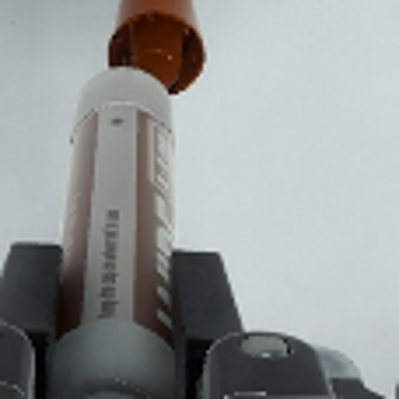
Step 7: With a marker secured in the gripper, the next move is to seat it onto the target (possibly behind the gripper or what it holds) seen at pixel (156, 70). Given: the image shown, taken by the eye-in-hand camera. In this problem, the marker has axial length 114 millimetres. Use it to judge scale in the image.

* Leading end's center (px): (123, 112)
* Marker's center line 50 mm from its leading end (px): (117, 253)
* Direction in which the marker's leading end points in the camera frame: [0.03, -0.27, 0.96]
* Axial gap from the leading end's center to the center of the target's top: 10.3 mm
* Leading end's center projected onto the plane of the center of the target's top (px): (124, 83)
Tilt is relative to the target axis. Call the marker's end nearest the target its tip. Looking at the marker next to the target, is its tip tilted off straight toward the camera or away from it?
Its tip is tilted off away from the camera.
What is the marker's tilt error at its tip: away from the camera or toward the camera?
The tip is off by 8° away from the camera.
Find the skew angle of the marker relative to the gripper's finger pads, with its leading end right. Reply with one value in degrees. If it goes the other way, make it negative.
1
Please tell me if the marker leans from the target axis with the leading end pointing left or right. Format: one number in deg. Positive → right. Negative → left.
0
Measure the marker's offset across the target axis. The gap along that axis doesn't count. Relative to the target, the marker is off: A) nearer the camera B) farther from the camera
B
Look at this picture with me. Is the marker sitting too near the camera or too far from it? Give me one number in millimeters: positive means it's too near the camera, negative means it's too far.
-3.0 mm
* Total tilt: 8 degrees
